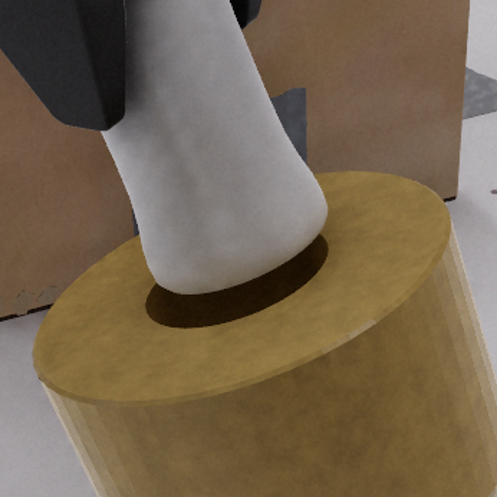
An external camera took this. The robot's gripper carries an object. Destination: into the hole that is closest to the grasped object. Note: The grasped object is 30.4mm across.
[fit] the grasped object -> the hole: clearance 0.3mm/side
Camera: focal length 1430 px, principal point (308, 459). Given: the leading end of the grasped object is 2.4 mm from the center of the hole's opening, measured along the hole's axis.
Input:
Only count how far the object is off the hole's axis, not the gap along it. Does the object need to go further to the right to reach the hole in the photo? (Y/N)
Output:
N

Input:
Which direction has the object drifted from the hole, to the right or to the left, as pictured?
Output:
It has drifted to the right.

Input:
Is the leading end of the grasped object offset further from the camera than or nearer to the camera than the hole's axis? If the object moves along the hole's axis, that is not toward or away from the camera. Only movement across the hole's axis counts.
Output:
Further

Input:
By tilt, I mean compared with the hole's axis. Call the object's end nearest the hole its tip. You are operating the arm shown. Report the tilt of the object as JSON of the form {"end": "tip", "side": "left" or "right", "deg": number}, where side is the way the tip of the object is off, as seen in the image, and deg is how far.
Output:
{"end": "tip", "side": "right", "deg": 3}

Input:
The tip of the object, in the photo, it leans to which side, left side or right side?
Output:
right

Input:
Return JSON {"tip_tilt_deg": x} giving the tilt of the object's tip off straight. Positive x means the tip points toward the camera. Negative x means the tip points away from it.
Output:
{"tip_tilt_deg": 2}

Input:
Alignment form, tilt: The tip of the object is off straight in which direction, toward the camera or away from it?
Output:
The tip is off straight by 2° toward the camera.
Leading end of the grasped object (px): (243, 248)
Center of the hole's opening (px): (236, 275)
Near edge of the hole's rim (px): (250, 314)
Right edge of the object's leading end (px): (329, 210)
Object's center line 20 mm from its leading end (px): (194, 136)
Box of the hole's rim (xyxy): [145, 226, 327, 328]
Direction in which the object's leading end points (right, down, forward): [0.36, 0.79, 0.50]
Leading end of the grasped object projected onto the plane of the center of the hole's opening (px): (248, 260)
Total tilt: 3 degrees
